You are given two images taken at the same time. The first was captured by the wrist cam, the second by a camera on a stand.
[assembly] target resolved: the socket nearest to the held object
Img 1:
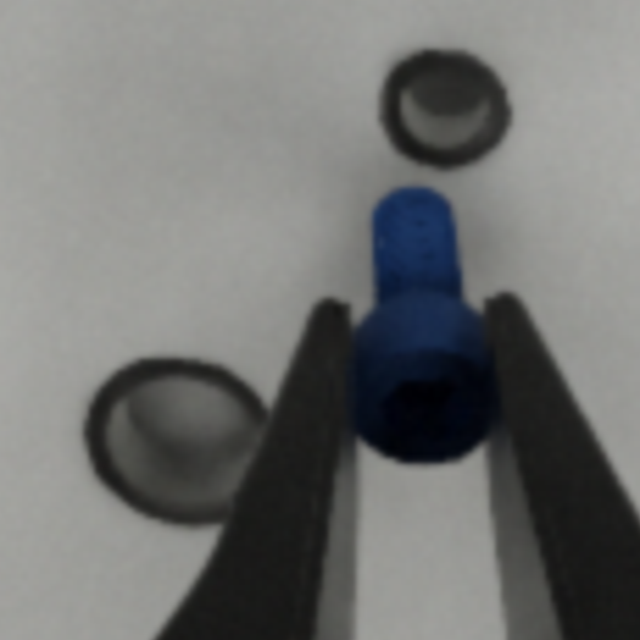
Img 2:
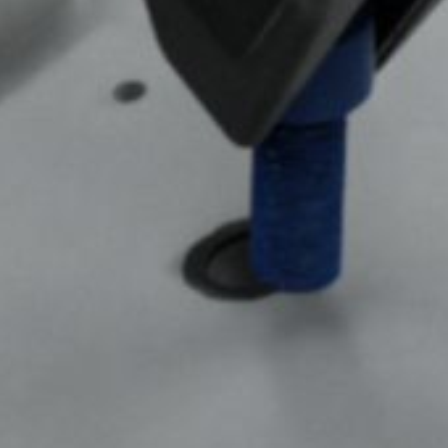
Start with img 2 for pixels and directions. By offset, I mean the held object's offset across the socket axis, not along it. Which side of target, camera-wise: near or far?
Near.
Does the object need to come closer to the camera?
No.
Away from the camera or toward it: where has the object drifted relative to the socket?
Toward it
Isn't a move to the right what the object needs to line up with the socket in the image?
No
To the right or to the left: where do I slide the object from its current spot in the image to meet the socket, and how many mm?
To the left, 3.4 mm
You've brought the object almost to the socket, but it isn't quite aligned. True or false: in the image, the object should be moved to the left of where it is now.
True
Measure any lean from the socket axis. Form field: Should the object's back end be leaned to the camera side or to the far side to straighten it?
The back end should be leaned 4.4° to the far side.
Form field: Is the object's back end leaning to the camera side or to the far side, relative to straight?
The back end leans 4.4° to the camera side.
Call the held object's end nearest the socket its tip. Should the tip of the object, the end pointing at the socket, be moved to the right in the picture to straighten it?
Yes
